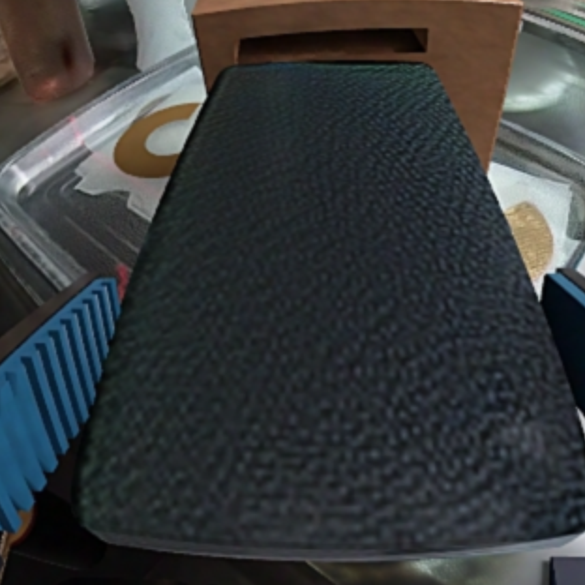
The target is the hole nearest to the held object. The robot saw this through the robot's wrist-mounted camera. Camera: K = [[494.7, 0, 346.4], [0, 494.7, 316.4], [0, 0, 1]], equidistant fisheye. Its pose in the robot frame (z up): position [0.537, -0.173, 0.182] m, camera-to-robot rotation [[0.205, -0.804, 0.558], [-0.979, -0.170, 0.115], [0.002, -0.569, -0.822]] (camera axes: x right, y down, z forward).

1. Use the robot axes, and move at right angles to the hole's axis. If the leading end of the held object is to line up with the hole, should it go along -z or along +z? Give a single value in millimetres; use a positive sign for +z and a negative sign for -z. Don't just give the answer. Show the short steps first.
Move right ≈ 4.2 mm, along [0.31, -0.93, 0.17]
Move farther from the camera ≈ 0.9 mm, along [0.05, -0.16, -0.99]
z: 4.2 × 0.17 + 0.9 × -0.99 = -0.2 mm
Answer: -0.2

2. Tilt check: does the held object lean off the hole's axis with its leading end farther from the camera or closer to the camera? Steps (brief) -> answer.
If it were straight, the held object would be seen about 27° from end-on
It's seen about 22° from end-on
Its back end leans 27 - 22 = 5° closer to the camera, so its leading end points farther from the camera
Answer: farther

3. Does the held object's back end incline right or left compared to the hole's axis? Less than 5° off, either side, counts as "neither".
neither

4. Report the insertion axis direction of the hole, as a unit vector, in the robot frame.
[0.95, 0.32, 0.00]

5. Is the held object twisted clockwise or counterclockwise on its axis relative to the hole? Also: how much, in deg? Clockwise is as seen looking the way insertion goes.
clockwise, 1°

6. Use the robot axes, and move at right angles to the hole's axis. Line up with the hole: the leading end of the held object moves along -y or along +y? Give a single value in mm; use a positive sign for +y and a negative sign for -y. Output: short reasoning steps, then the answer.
Move right ≈ 4.2 mm, along [0.31, -0.93, 0.17]
Move farther from the camera ≈ 0.9 mm, along [0.05, -0.16, -0.99]
y: 4.2 × -0.93 + 0.9 × -0.16 = -4.1 mm
Answer: -4.1

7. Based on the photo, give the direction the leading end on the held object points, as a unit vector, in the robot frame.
[0.97, 0.24, -0.09]

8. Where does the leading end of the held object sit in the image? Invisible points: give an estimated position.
(327, 70)

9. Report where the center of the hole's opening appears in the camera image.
(332, 43)

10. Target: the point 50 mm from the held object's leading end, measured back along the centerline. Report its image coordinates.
(326, 135)

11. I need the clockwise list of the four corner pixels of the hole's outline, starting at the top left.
(232, 39), (428, 28), (426, 53), (236, 65)

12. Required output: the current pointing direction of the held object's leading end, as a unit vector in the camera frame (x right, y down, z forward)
[-0.03, -0.77, 0.64]

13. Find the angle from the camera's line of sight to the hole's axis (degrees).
24°

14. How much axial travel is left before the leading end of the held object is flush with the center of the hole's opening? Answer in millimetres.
25.7 mm

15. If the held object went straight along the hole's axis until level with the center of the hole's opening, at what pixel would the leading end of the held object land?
(321, 43)
